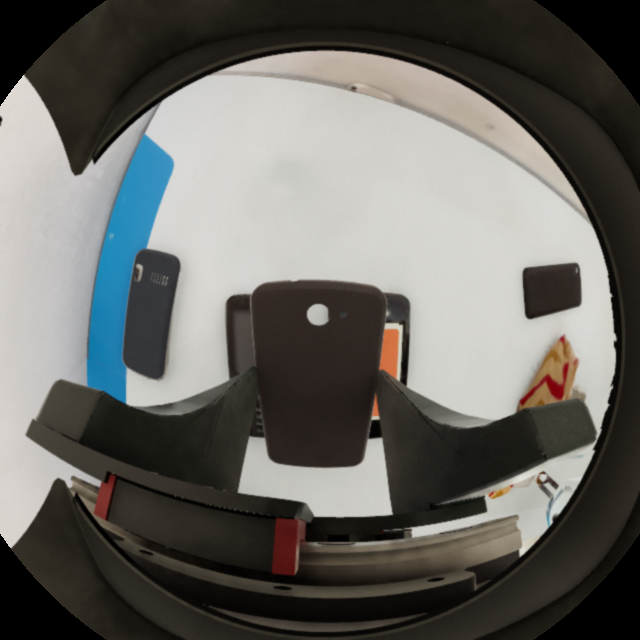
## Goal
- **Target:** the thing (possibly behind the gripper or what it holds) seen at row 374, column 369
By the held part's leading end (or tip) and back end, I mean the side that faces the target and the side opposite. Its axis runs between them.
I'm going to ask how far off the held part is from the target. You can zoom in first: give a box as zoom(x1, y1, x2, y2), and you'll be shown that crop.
zoom(170, 230, 470, 530)
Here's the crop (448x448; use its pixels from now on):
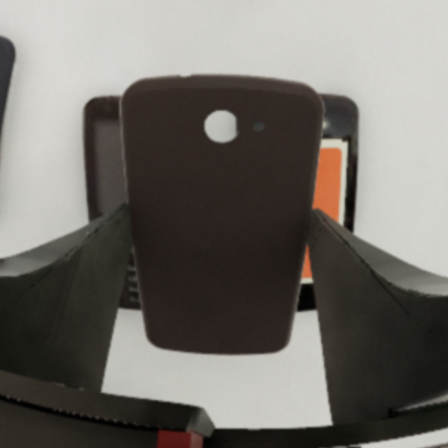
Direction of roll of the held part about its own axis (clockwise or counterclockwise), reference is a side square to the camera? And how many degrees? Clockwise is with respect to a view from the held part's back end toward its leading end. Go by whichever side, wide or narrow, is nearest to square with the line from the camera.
counterclockwise, 2 degrees
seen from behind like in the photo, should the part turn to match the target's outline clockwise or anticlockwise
anticlockwise
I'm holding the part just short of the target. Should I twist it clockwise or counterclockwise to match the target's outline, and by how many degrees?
Counterclockwise, 2 degrees.
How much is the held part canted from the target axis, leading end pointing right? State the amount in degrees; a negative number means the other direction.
4
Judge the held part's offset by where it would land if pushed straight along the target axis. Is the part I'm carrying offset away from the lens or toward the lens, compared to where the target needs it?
It's offset toward the lens.
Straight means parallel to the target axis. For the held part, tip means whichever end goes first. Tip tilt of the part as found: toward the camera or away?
As found, the tip is tilted 12° toward the camera.
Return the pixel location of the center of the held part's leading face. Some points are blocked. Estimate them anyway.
[219, 241]
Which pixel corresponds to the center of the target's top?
[297, 215]
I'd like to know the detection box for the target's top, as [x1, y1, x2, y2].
[247, 136, 348, 286]
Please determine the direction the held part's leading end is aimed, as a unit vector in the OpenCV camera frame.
[0.03, -0.35, 0.94]
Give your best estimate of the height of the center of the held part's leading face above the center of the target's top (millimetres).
60.7 mm
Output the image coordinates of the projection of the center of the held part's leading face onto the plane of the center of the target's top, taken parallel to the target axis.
[221, 198]
